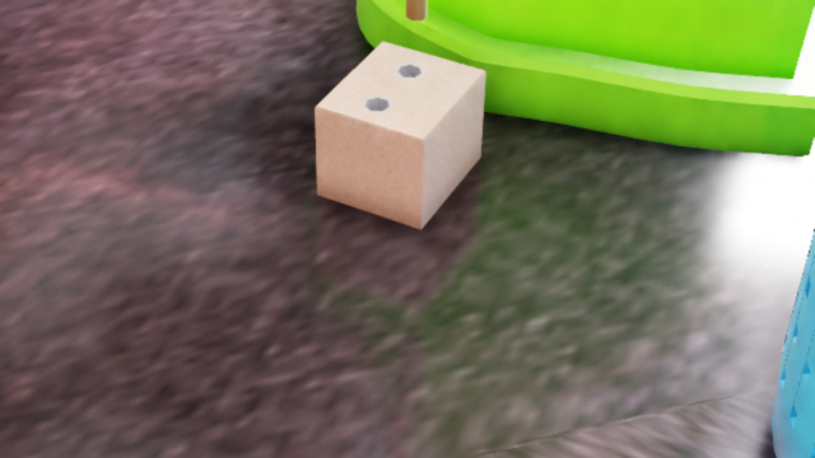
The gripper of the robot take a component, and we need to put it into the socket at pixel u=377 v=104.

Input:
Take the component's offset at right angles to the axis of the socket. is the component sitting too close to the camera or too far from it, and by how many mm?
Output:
too far from the camera, 2 mm
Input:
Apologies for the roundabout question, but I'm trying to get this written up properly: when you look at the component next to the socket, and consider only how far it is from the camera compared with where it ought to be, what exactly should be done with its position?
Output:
Move it closer to the camera
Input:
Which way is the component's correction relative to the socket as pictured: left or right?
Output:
Left
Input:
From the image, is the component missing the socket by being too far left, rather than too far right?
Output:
No
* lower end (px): (416, 16)
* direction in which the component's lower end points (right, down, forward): [-0.02, 0.79, 0.61]
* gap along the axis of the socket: 21 mm
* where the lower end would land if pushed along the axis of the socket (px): (414, 100)
